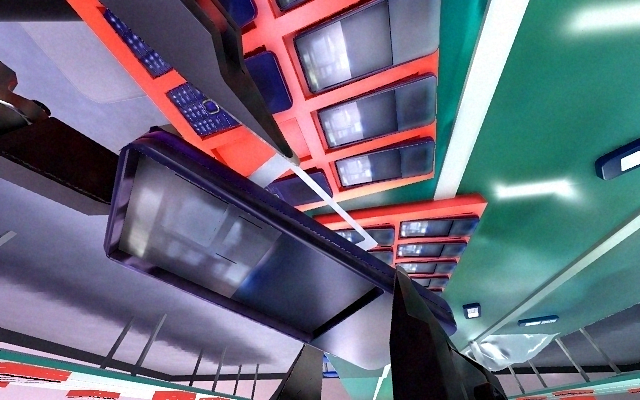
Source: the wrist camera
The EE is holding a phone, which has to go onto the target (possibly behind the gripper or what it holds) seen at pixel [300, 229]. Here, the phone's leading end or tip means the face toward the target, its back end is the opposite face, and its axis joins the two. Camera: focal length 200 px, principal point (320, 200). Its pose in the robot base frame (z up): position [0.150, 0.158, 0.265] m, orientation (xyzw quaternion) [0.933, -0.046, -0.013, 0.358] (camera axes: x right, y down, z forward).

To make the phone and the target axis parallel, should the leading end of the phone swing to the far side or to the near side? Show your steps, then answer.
Leading end at (296, 269)
10 mm back along its center line: (292, 290)
If it were straight, that would be at (294, 293)
The difference has a component of 2.3 px to the near side
At about 1.15 px/mm, that's 2.3 / 1.15 = 2.0 mm
Its back end leans asin(2.0 / 10) = 12° that way, so its leading end points to the far side
Final answer: Near side

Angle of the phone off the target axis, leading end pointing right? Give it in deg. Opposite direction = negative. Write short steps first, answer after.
Leading end at (296, 269)
10 mm back along its center line: (292, 290)
If it were straight, that would be at (294, 293)
The difference has a component of 2.5 px left
At about 2.67 px/mm, that's 2.5 / 2.67 = 0.9 mm
Its back end leans asin(0.9 / 10) = 5° that way, so its leading end points right
Final answer: 5

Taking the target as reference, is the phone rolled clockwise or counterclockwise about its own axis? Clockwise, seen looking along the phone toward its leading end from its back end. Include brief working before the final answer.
Across its leading end, its midline runs from (138, 186) to (405, 326)
Matched to the target, that would run from (157, 149) to (376, 338)
So it's rolled about 16° counterclockwise
Final answer: Counterclockwise

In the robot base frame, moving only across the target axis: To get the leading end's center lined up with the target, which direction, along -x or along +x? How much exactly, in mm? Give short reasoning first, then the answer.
Move right ≈ 0.1 mm, along [0.98, -0.21, 0.00]
Move to the far side ≈ -0.2 mm, along [-0.21, -0.98, 0.00]
x: 0.1 × 0.98 + -0.2 × -0.21 = 0.1 mm
Final answer: 0.1 mm +x

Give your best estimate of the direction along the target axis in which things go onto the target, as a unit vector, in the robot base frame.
[0.00, 0.00, -1.00]

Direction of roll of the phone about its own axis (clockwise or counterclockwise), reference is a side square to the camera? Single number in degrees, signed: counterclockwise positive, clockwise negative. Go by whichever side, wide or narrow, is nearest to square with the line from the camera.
-24

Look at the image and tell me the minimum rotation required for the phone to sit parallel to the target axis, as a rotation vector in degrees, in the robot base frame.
[12, 3, 0]

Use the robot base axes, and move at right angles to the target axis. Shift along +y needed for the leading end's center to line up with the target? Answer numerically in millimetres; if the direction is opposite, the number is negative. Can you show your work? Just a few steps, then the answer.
Move right ≈ 0.1 mm, along [0.98, -0.21, 0.00]
Move to the far side ≈ -0.2 mm, along [-0.21, -0.98, 0.00]
y: 0.1 × -0.21 + -0.2 × -0.98 = 0.2 mm
Final answer: 0.2

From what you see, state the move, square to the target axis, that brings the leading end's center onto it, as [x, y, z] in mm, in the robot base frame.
[0.2, 0.2, 0.0]

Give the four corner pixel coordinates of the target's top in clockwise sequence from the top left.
(204, 212), (281, 148), (380, 244), (310, 273)

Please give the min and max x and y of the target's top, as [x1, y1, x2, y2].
[204, 148, 380, 273]

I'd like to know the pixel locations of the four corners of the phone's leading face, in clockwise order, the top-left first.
(155, 118), (451, 301), (368, 346), (126, 234)

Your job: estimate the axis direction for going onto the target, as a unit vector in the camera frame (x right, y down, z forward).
[-0.01, -0.67, 0.74]

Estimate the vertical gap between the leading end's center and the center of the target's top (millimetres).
21.1

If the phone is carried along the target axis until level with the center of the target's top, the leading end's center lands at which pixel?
(300, 229)

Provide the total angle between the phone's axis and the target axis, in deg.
13
